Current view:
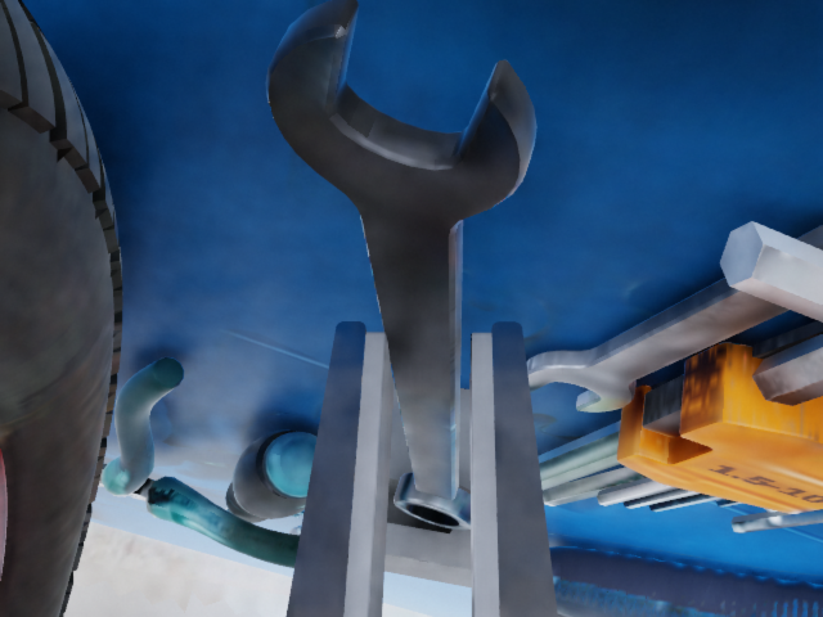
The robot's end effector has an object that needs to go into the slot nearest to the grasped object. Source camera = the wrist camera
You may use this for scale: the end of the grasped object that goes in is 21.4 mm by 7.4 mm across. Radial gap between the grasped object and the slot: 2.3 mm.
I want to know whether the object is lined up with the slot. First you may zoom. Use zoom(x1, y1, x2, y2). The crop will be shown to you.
zoom(330, 297, 650, 617)
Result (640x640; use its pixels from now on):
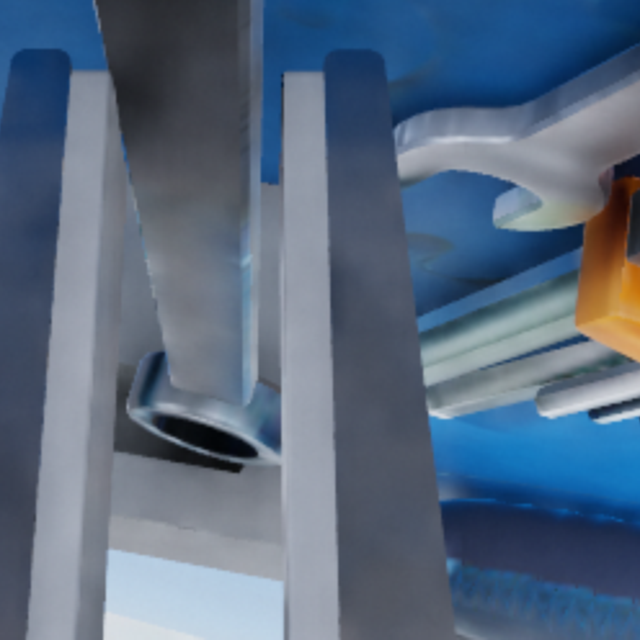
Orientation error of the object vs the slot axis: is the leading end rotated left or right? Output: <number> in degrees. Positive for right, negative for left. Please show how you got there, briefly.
Leading end at (217, 429)
50 mm back along its center line: (202, 319)
If it were straight, that would be at (195, 320)
The difference has a component of 7.3 px right
At about 9.46 px/mm, that's 7.3 / 9.46 = 0.8 mm
Its tail end leans asin(0.8 / 50) = 1° that way, so its leading end points left
=> -1
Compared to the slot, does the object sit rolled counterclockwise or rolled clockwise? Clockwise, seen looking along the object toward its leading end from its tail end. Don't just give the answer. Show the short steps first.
Across its leading end, its midline runs from (178, 418) to (256, 441)
Matched to the slot, that would run from (177, 422) to (257, 437)
So it's rolled about 6° clockwise
=> Clockwise
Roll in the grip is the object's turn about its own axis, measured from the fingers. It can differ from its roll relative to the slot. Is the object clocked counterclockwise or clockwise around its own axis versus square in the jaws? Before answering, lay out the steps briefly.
Across its leading end, its midline runs from (178, 418) to (256, 441)
Square in the fingers, that would run from (176, 429) to (257, 430)
So it's rolled about 16° clockwise
=> Clockwise
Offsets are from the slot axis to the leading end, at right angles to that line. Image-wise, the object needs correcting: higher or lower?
Higher
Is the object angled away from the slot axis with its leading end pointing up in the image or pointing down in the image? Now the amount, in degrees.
0°
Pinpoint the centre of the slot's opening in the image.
(158, 413)
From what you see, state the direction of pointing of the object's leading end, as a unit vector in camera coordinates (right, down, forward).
[0.06, 0.46, 0.89]
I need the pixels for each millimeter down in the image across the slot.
7.3
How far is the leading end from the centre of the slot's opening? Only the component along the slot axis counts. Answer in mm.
Can't tell exactly when looking along the axis: about 0 to 22 mm. A look from the side would settle it.
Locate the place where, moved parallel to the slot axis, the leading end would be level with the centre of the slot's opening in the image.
(218, 437)
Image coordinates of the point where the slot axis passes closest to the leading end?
(155, 405)
